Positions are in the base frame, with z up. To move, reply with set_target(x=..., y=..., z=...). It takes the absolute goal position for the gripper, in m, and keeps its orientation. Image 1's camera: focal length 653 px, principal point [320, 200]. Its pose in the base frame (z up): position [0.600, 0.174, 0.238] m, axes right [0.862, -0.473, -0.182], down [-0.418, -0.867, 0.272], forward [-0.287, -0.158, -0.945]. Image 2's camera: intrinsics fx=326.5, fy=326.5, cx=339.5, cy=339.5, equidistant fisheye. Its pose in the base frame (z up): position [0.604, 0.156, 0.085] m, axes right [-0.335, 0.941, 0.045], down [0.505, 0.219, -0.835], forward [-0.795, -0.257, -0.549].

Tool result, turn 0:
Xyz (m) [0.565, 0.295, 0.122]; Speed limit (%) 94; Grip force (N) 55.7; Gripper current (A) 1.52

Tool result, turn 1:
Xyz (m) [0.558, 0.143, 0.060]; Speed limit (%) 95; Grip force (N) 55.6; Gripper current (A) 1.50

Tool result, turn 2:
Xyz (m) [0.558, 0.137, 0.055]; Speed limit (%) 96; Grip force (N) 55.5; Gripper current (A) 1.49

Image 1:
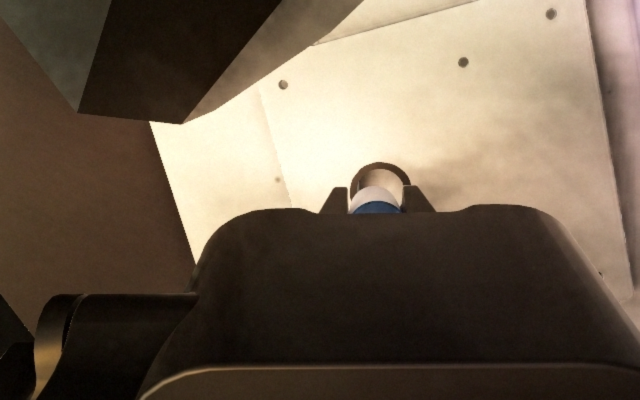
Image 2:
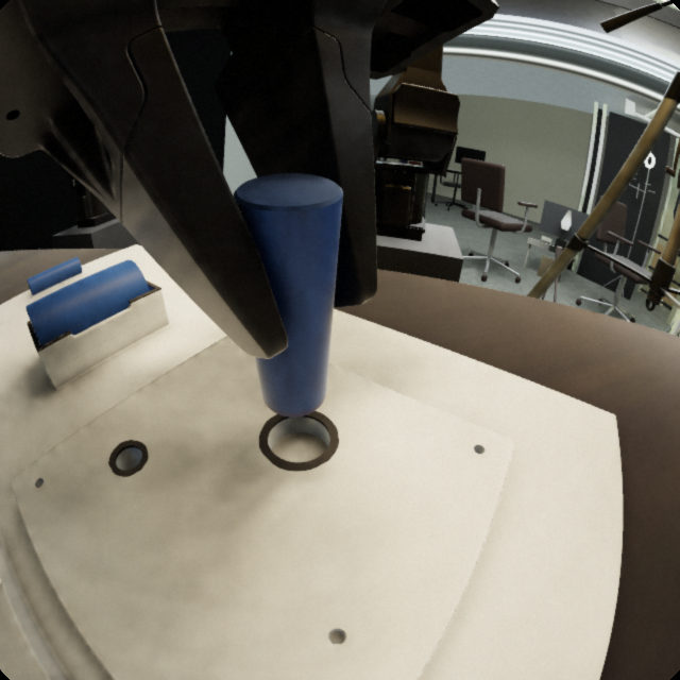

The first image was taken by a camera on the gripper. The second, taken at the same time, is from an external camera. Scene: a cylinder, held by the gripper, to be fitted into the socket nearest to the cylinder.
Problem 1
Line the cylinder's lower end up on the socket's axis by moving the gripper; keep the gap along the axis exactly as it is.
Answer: set_target(x=0.559, y=0.138, z=0.055)

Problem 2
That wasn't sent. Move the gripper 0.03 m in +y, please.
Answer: set_target(x=0.558, y=0.167, z=0.055)

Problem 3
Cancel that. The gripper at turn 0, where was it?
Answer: [0.565, 0.295, 0.122]
